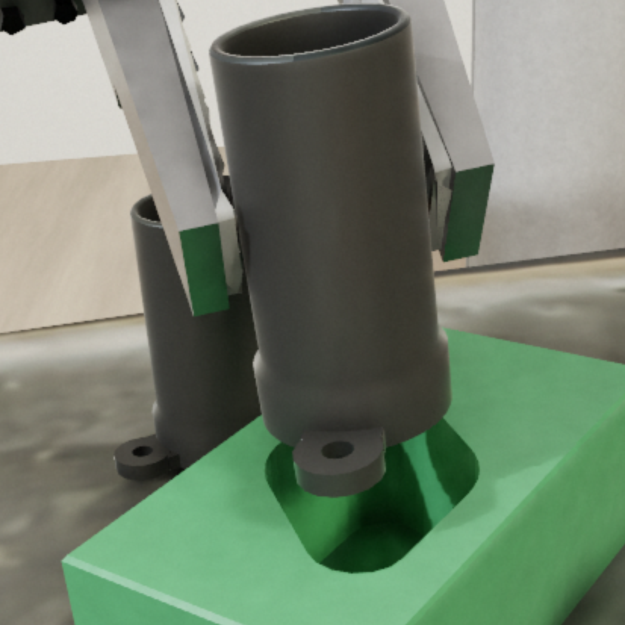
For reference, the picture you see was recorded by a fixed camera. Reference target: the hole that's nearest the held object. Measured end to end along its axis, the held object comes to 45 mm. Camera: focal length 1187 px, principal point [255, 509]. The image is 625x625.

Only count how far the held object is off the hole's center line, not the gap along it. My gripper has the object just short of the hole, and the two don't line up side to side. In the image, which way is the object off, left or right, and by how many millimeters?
Left, 1.5 mm
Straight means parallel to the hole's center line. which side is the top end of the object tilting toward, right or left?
left
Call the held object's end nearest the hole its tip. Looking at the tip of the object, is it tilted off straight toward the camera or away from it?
Away
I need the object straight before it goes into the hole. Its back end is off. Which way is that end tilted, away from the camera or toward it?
Toward the camera.
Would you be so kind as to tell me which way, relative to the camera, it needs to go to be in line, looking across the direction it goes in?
Away from the camera
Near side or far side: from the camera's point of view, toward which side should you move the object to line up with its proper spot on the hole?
Far side
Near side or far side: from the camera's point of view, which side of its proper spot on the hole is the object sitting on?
Near side
